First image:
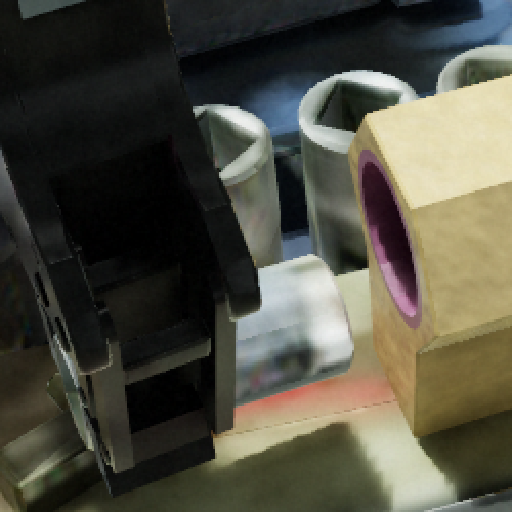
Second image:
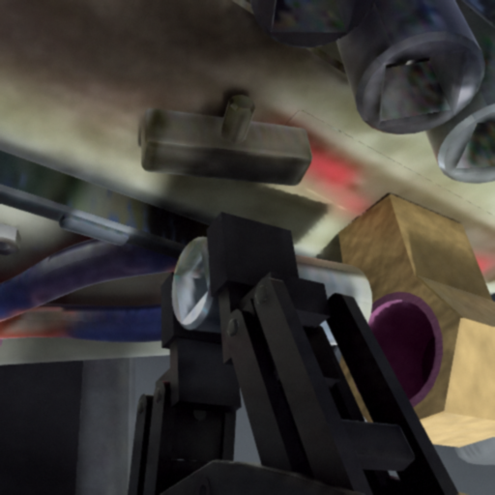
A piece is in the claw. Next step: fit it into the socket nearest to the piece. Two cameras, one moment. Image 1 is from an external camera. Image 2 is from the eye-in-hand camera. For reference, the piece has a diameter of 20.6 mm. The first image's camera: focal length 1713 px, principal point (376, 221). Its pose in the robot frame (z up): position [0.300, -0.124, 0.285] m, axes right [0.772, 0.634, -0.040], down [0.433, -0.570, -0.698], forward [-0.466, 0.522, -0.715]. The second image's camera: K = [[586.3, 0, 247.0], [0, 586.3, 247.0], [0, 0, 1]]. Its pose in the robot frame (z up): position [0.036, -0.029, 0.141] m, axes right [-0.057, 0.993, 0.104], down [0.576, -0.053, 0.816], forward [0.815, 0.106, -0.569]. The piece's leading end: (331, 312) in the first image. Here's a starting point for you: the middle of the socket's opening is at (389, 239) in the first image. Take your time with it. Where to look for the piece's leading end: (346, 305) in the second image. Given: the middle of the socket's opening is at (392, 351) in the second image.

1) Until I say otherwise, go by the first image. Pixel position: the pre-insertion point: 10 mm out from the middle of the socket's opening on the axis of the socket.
(331, 255)
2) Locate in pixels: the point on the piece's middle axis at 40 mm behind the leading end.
(102, 381)
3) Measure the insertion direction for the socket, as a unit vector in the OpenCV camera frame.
[0.94, -0.27, 0.21]
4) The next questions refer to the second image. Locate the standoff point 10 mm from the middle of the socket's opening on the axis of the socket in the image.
(364, 344)
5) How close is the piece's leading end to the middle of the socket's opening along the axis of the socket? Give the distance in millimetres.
11.3 mm
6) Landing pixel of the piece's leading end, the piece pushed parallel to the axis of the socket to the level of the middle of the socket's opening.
(377, 313)
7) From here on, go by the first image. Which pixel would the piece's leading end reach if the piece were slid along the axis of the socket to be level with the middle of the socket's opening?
(395, 294)
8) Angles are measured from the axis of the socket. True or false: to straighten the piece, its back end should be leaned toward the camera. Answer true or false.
false
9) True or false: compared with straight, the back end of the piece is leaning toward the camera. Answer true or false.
true
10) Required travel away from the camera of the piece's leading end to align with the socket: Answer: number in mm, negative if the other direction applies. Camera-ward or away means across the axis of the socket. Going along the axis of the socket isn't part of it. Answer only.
-7.7
